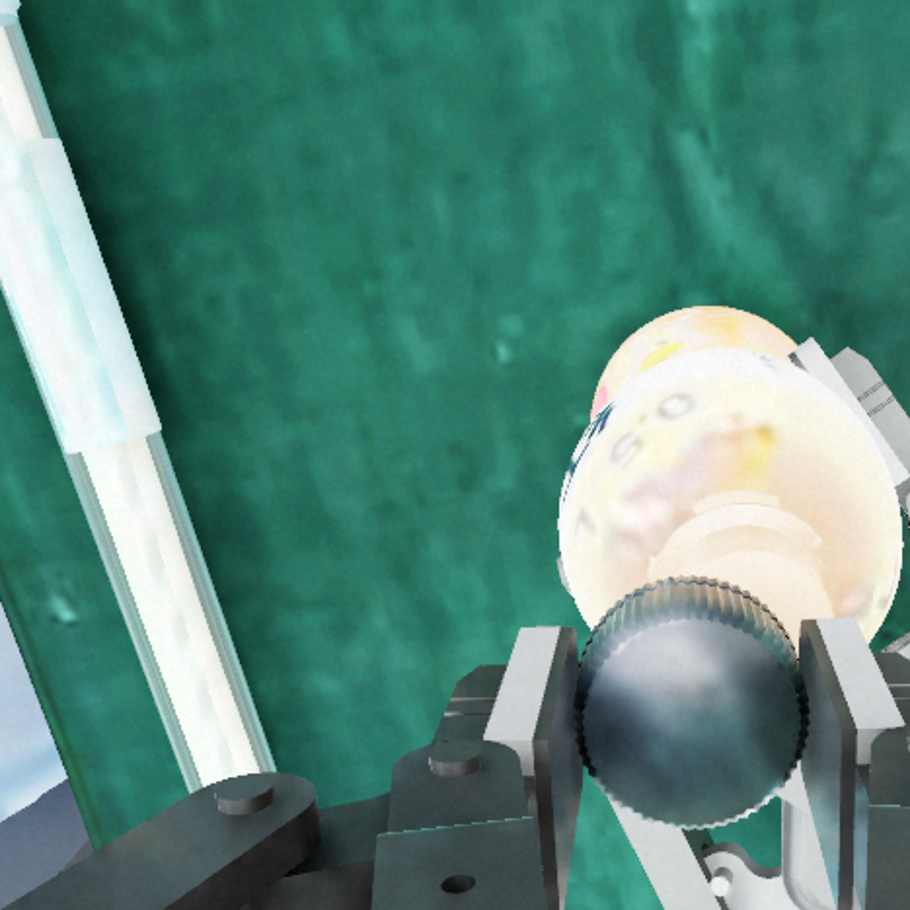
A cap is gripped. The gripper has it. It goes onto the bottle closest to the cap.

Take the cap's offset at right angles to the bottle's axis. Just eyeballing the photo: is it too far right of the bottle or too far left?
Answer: It's too far left.
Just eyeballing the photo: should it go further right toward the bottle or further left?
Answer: It should go further right.
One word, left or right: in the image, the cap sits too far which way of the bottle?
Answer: left
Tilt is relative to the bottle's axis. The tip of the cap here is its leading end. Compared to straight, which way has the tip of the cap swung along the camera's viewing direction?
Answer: Away from the camera
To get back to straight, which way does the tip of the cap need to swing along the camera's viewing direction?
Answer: Toward the camera
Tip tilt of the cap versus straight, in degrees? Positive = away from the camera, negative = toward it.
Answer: +4°
